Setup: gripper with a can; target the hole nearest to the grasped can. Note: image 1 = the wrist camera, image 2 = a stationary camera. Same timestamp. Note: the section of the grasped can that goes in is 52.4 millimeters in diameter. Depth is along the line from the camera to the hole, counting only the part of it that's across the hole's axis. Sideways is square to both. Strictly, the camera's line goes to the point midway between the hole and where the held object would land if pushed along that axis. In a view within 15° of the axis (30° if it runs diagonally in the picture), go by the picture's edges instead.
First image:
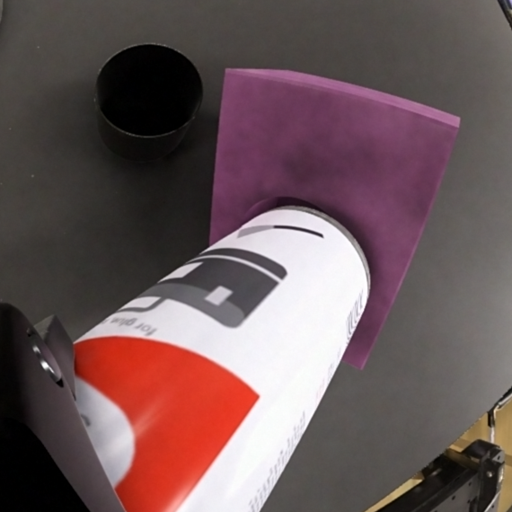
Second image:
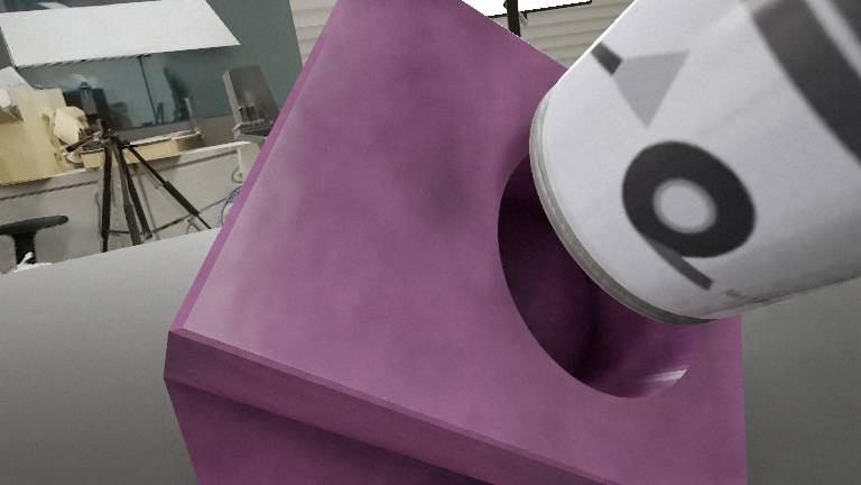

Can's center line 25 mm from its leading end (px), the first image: (269, 309)
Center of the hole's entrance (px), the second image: (609, 259)
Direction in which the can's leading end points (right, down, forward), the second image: [-0.41, 0.38, 0.83]
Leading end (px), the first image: (300, 274)
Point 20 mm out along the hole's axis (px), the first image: (267, 284)
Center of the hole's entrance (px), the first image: (291, 260)
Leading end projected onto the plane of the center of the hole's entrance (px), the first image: (313, 260)
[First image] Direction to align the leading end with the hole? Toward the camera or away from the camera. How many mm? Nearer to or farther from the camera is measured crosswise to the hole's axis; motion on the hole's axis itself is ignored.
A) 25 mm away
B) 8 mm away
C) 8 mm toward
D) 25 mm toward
B
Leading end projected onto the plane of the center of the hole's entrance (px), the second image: (598, 215)
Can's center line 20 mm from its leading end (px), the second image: (739, 132)
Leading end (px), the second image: (643, 191)
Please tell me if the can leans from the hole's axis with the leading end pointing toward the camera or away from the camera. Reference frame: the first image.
Away
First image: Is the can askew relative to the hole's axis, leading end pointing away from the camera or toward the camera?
Away
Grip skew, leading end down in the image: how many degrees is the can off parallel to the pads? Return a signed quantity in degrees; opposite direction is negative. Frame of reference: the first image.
0
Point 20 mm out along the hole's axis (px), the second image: (695, 224)
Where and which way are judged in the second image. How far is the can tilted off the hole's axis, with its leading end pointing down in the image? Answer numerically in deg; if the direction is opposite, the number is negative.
4
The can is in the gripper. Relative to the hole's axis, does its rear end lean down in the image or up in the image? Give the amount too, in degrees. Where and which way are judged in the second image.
Up, 4°
